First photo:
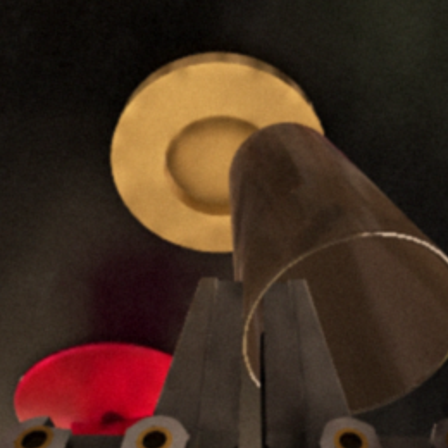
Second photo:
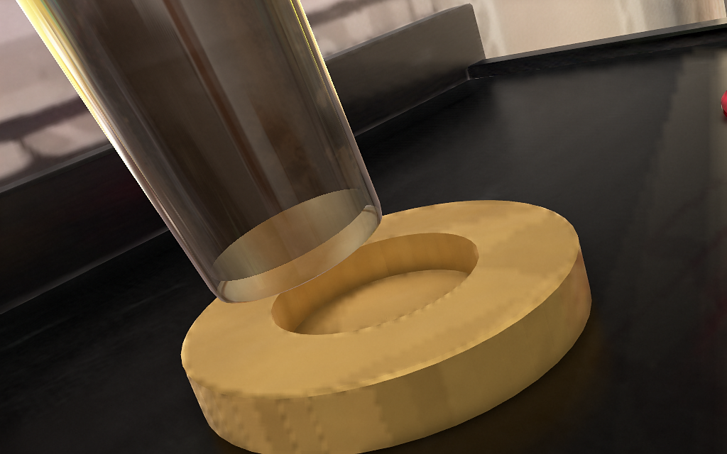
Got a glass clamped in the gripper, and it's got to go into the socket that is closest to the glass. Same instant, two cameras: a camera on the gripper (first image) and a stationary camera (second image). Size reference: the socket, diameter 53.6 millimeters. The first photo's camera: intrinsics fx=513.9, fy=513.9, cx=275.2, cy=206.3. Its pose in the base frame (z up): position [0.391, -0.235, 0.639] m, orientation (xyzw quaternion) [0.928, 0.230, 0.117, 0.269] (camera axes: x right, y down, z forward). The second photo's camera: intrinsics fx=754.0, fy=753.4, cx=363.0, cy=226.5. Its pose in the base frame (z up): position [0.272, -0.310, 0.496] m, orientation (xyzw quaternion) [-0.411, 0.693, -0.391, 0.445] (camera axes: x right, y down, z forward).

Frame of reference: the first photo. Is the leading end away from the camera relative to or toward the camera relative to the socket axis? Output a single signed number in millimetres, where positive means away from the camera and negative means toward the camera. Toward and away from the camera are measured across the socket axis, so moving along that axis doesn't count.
3.5

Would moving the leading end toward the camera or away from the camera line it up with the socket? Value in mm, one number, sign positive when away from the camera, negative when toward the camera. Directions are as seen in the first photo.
-3.5

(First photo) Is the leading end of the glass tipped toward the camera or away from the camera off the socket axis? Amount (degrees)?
6 deg away

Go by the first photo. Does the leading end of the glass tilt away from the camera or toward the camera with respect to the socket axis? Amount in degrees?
6 deg away

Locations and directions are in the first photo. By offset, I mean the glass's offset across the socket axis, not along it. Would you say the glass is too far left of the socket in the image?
No

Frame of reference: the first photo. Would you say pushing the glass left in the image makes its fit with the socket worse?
No
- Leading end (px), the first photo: (283,173)
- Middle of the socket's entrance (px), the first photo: (221,168)
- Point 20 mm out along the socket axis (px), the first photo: (222,191)
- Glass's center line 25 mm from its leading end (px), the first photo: (294,197)
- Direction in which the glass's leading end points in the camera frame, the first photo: [-0.17, -0.45, 0.88]
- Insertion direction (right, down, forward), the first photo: [-0.09, -0.55, 0.83]
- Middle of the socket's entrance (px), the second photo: (373,278)
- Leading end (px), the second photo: (300,253)
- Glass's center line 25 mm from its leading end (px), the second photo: (258,174)
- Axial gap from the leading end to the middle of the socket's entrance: 4.8 mm
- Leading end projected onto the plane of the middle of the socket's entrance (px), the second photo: (305,269)
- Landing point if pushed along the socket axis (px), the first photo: (282,168)
